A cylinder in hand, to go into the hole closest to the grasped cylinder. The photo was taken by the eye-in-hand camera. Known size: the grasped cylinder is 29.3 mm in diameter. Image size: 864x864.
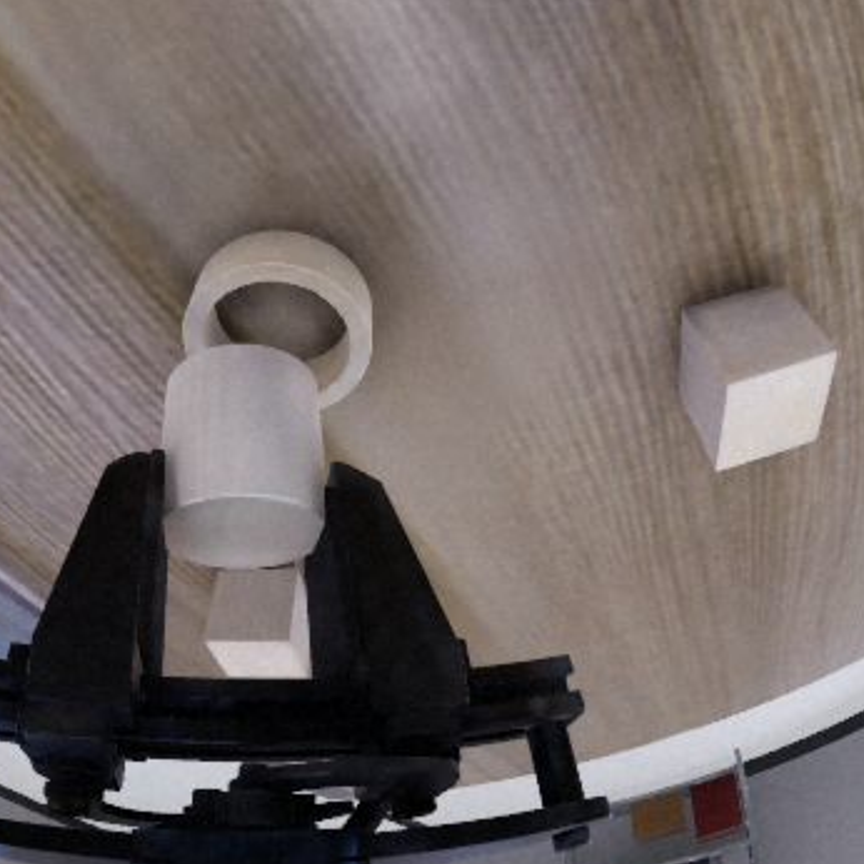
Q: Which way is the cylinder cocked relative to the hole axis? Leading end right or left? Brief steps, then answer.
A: Leading end at (242, 393)
30 mm back along its center line: (242, 533)
If it were straight, that would be at (213, 514)
The difference has a component of 32.0 px right
At about 6.09 px/mm, that's 32.0 / 6.09 = 5.3 mm
Its tail end leans asin(5.3 / 30) = 10° that way, so its leading end points left
So: Left
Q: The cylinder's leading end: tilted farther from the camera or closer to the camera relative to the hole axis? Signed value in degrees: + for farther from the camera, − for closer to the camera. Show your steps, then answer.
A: If it were straight, the cylinder would be seen about 43° from end-on
It's seen about 52° from end-on
Its tail end leans 52 - 43 = 9° farther from the camera, so its leading end points closer to the camera
So: -9
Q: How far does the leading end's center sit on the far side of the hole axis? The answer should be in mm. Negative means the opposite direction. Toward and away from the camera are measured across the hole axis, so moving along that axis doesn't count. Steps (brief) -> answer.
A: Leading end at (242, 393), hole at (275, 346)
Gap along the axis ≈ 18.6 mm
Pushed straight in, it lands at (255, 336)
Its miss has a component of 5.6 px closer to the camera
Scale that way ≈ 3.64 px/mm
Offset = 5.6 / 3.64 = 1.5 mm
So: -1.5
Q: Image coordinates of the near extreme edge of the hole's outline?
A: (289, 284)
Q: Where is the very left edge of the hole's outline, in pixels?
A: (201, 331)
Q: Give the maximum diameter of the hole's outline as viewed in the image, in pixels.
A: 149
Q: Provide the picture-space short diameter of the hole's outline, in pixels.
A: 118
